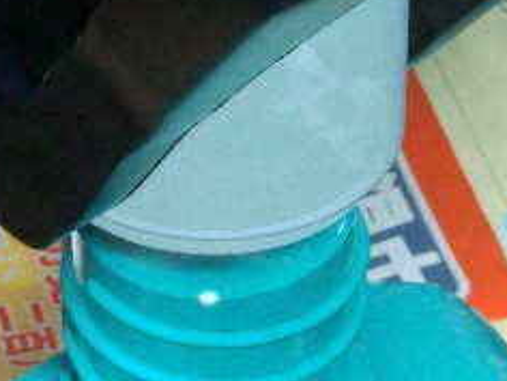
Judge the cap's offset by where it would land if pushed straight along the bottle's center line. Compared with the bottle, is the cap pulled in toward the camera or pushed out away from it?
Pulled in
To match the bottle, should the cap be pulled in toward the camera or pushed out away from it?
Pushed out
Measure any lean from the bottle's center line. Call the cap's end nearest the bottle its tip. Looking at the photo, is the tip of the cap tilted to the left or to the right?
To the left.
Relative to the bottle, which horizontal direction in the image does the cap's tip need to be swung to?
Right
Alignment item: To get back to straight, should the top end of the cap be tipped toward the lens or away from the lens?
The top end should be tipped 5° toward the lens.
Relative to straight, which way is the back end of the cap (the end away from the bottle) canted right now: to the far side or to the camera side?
Far side
